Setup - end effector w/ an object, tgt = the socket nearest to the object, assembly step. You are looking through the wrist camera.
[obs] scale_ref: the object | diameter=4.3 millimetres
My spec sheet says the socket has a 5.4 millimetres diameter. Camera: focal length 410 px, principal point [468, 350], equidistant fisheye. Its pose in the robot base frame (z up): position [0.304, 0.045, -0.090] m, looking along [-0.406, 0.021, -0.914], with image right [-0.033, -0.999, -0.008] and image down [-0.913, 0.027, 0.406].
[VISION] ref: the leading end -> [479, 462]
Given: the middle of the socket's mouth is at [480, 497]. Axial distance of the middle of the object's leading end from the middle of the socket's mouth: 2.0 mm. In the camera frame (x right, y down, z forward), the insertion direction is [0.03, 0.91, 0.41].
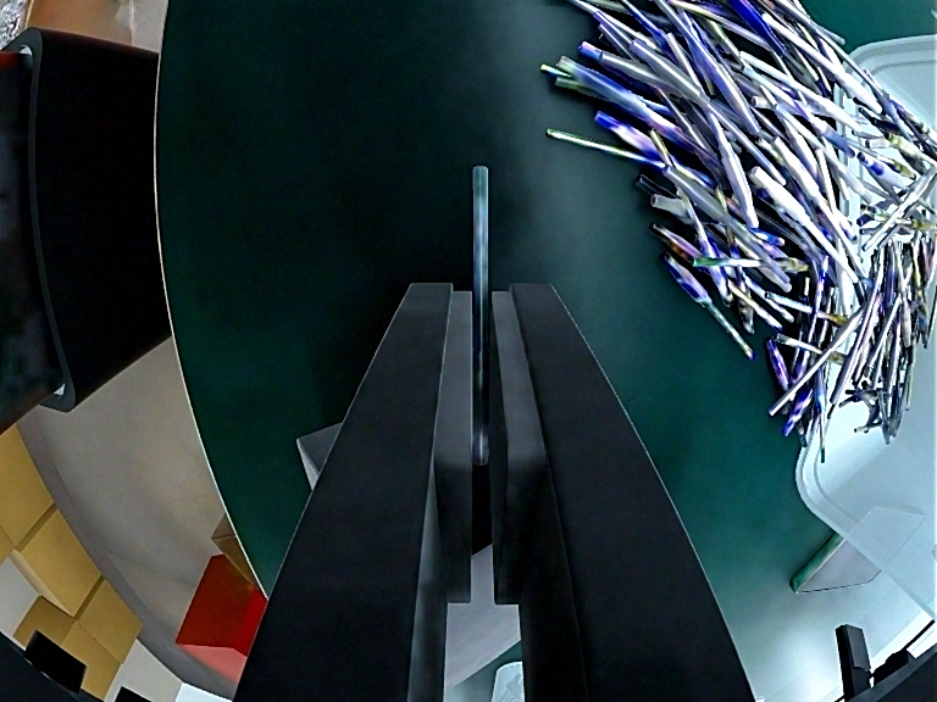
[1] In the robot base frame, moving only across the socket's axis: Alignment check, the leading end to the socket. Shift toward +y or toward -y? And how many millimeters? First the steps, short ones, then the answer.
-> Move to the right ≈ 0.0 mm, along [0.00, -1.00, 0.00]
Move further from the camera ≈ -7.3 mm, along [0.00, 0.00, -1.00]
y: 0.0 × -1.0 + -7.3 × 0.0 = 0.0 mm
Answer: 0.0 mm
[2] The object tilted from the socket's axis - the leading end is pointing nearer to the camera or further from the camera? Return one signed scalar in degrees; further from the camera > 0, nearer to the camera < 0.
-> -7
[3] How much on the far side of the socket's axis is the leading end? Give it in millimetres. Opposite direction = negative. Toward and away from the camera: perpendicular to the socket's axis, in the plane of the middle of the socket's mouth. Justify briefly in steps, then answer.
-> Leading end at [479, 462], socket at [480, 497]
Gap along the axis ≈ 2.0 mm
Pushed straight in, it lands at [480, 470]
Its miss has a component of 26.9 px further from the camera
Scale that way ≈ 3.68 px/mm
Offset = 26.9 / 3.68 = 7.3 mm
Answer: 7.3
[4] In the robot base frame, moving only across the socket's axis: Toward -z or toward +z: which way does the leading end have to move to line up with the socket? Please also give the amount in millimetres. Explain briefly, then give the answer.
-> Move to the right ≈ 0.0 mm, along [0.00, -1.00, 0.00]
Move further from the camera ≈ -7.3 mm, along [0.00, 0.00, -1.00]
z: 0.0 × 0.0 + -7.3 × -1.0 = 7.3 mm
Answer: +z, 7.3 mm
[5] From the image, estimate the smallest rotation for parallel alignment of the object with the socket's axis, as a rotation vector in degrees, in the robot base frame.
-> [0, -7, 2]
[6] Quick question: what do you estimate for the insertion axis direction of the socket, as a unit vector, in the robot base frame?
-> [-1.00, 0.00, 0.00]
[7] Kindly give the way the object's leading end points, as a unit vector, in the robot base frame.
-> [-0.99, 0.03, 0.13]
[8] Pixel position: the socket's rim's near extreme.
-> [480, 508]
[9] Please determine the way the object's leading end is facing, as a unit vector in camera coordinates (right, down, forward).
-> [0.01, 0.96, 0.29]
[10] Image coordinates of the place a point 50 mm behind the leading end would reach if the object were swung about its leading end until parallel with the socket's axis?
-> [471, 170]
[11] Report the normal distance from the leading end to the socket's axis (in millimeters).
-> 7.3 mm
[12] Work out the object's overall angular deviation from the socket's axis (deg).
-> 7°
